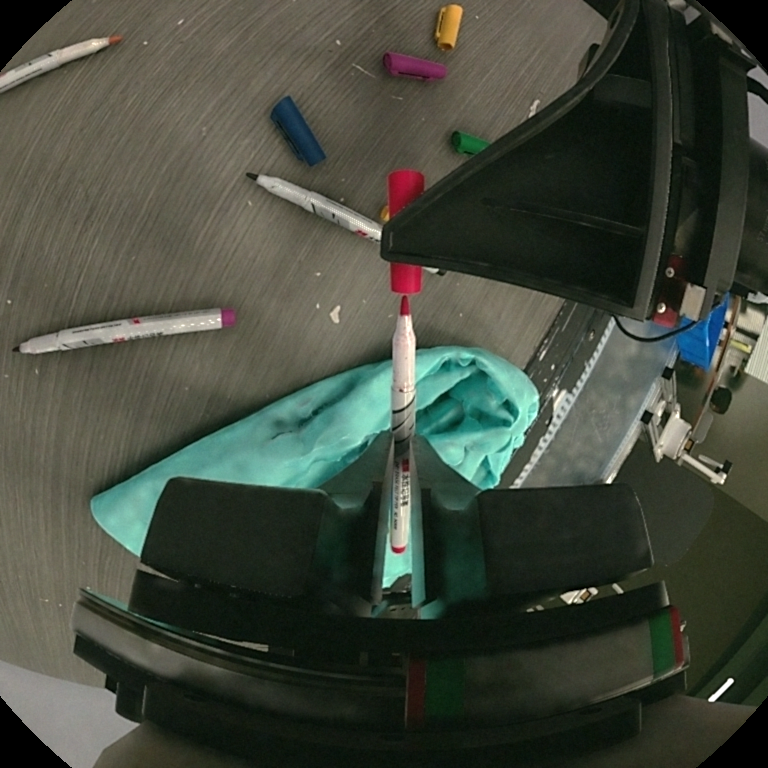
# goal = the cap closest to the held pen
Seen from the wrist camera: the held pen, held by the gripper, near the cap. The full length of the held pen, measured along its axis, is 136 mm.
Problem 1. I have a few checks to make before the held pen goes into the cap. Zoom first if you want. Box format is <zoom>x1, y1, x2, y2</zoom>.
<zoom>330, 250, 450, 370</zoom>
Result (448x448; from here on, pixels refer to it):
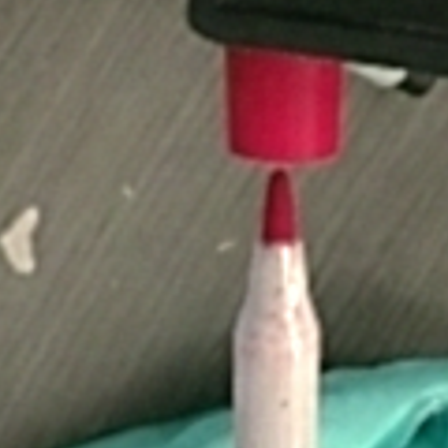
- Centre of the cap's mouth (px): [283, 151]
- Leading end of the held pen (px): [279, 168]
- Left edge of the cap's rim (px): [234, 150]
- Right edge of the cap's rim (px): [331, 152]
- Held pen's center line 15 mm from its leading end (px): [277, 318]
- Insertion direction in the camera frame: [-0.01, -0.88, -0.48]
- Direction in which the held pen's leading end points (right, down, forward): [0.00, -0.91, -0.42]
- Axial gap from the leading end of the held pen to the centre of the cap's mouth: 0.0017 m
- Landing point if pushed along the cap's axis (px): [279, 150]
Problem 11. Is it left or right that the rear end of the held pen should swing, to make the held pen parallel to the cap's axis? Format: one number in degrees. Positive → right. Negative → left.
0
